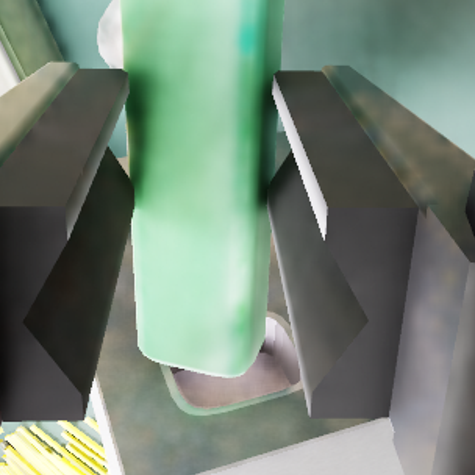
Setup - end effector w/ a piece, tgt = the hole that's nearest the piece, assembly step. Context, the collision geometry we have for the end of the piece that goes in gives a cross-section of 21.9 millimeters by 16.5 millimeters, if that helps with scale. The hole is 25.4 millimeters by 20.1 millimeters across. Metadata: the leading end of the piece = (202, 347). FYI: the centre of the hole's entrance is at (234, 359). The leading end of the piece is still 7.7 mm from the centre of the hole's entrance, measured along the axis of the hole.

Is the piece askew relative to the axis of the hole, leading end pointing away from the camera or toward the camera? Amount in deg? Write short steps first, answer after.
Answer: Leading end at (202, 347)
50 mm back along its center line: (203, 84)
If it were straight, that would be at (204, 107)
The difference has a component of 27.7 px away from the camera
At about 3.16 px/mm, that's 27.7 / 3.16 = 8.8 mm
Its back end leans asin(8.8 / 50) = 10° that way, so its leading end points toward the camera
Answer: toward, 10°
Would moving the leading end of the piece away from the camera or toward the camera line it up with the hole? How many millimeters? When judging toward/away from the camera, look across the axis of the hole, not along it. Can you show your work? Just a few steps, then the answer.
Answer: Leading end at (202, 347), hole at (234, 359)
Gap along the axis ≈ 7.7 mm
Pushed straight in, it lands at (202, 374)
Its miss has a component of 15.8 px toward the camera
Scale that way ≈ 3.9 px/mm
Offset = 15.8 / 3.9 = 4.1 mm
Answer: away, 4.1 mm
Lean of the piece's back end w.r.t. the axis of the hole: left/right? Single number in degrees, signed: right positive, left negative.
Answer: -1
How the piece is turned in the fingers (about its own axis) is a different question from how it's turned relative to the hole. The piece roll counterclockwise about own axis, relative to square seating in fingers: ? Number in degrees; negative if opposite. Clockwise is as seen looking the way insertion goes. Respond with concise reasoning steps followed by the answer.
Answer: Across its leading end, its midline runs from (150, 336) to (256, 359)
Square in the fingers, that would run from (146, 347) to (259, 347)
So it's rolled about 20° clockwise
Answer: -20
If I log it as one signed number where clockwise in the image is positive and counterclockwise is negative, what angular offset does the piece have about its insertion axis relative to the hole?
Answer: 39°
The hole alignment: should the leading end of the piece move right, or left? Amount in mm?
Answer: right, 6.2 mm
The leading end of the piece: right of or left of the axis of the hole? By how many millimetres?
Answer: left, 6.2 mm
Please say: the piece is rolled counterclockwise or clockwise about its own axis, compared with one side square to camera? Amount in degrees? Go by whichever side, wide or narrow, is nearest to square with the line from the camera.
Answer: clockwise, 20°
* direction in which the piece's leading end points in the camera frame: [-0.02, 0.88, 0.48]
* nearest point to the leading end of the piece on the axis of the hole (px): (235, 332)
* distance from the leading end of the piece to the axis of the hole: 7.4 mm
